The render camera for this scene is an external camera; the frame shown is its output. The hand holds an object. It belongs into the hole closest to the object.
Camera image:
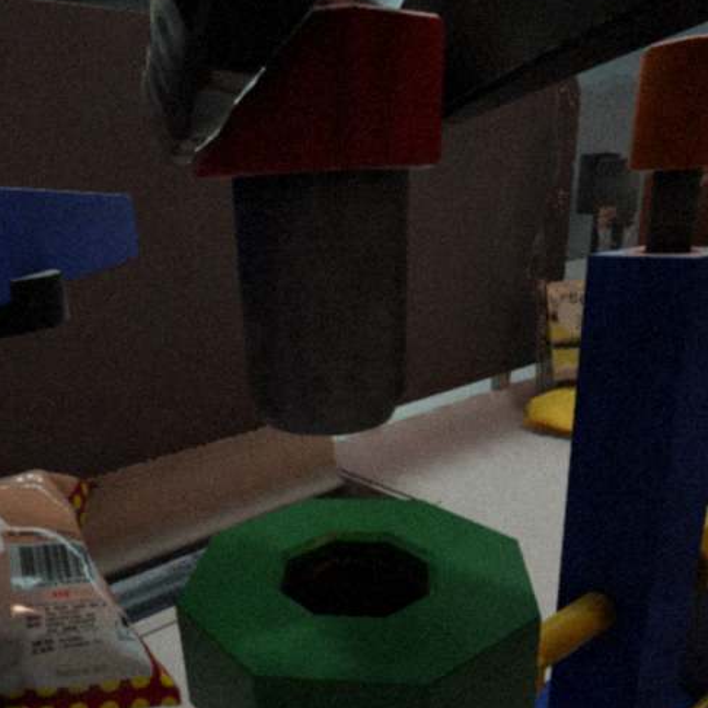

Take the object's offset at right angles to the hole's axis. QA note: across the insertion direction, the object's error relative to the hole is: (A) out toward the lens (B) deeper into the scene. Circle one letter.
A

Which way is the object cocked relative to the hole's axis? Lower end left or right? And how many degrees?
Left, 0.5 degrees

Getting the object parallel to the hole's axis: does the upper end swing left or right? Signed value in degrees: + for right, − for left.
-0.5

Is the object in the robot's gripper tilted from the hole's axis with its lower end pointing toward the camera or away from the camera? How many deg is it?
Away, 0.7 degrees

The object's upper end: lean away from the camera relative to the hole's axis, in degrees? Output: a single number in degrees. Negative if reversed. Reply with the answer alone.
-0.7
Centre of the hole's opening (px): [353, 570]
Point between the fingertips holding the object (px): [288, 126]
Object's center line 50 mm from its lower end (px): [316, 62]
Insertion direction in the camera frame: [0.06, 0.94, 0.33]
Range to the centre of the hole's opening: 12.9 cm
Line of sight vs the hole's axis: 59.6 degrees
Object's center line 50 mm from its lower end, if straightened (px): [313, 63]
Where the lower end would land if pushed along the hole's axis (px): [334, 592]
